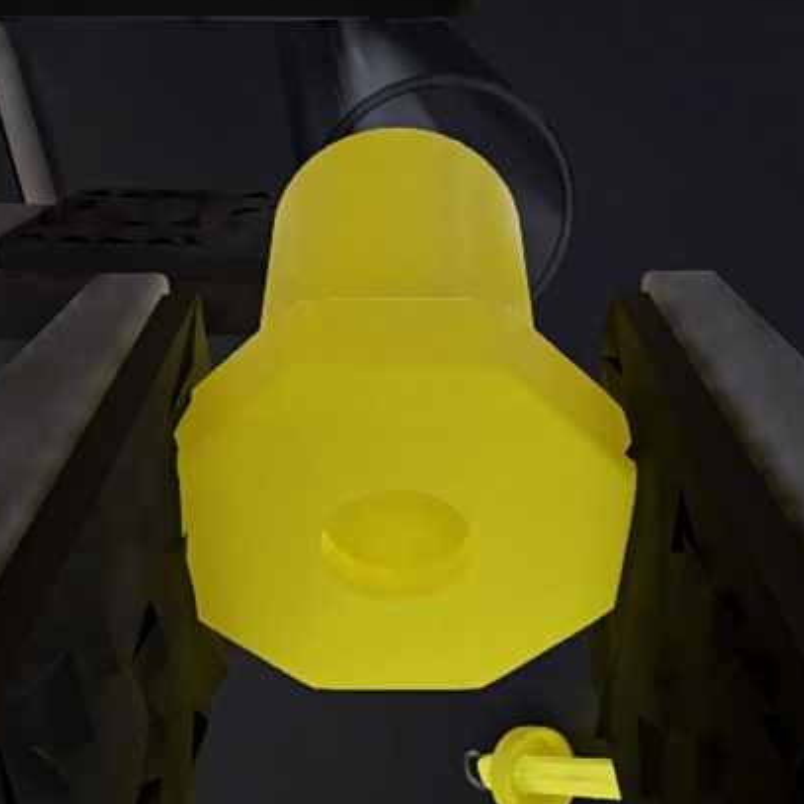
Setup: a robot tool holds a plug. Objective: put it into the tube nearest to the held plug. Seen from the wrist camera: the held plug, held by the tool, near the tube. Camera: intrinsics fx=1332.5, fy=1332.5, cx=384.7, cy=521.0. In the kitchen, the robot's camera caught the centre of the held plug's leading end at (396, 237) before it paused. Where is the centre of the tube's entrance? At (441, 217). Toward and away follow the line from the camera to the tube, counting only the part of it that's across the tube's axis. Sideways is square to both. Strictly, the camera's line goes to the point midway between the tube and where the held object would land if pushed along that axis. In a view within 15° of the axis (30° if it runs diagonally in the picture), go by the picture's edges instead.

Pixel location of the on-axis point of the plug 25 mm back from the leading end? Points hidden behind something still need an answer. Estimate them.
(397, 501)
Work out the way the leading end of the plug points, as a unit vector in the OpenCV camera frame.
[0.01, -0.70, 0.71]
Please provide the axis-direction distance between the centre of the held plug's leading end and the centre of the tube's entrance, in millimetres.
4.3 mm
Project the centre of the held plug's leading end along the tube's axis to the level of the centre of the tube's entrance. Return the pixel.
(390, 220)
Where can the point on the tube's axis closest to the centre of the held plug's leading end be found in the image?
(450, 234)
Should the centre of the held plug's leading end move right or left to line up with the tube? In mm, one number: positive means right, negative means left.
3.2
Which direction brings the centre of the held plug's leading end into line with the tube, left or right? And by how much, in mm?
right, 3.2 mm
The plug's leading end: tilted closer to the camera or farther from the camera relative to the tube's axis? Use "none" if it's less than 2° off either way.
closer
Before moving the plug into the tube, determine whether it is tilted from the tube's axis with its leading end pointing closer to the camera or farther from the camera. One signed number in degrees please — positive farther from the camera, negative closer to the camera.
-14
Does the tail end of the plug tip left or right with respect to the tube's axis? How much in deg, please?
left, 12°
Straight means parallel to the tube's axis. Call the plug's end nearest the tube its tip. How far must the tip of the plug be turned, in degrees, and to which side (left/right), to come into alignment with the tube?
12 degrees, left
